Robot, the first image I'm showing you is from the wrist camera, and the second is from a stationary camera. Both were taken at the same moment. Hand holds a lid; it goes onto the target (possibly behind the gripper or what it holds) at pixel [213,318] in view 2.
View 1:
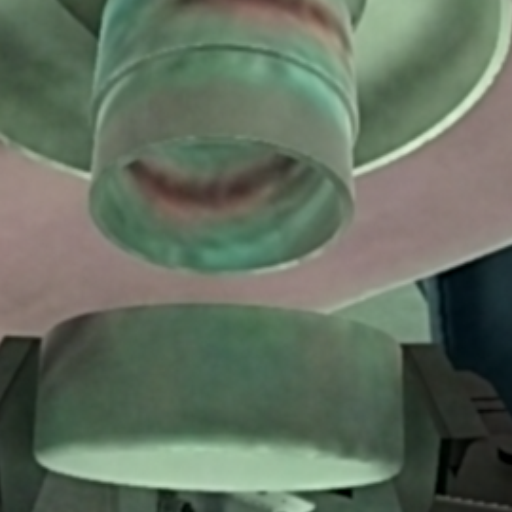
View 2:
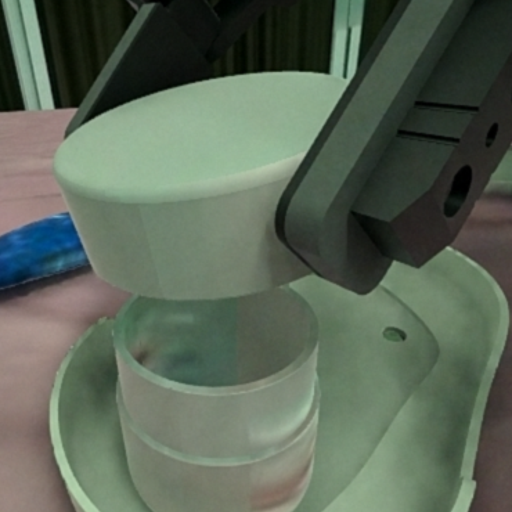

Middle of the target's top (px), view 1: (220, 215)
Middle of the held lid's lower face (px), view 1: (221, 352)
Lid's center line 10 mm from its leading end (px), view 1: (219, 415)
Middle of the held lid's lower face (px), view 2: (218, 210)
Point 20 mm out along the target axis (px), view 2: (209, 238)
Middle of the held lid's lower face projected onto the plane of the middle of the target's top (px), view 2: (221, 316)
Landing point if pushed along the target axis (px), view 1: (225, 209)
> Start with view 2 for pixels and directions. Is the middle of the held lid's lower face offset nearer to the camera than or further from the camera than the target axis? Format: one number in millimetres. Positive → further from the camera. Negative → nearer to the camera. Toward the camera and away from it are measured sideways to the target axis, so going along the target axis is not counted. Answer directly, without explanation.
1
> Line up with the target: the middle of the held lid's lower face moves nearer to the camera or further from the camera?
Nearer
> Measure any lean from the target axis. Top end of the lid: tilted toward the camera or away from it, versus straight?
Toward
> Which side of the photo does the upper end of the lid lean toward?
The left.
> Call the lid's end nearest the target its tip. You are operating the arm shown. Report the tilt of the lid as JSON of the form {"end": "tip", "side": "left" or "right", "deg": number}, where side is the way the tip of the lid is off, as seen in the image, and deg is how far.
{"end": "tip", "side": "right", "deg": 7}
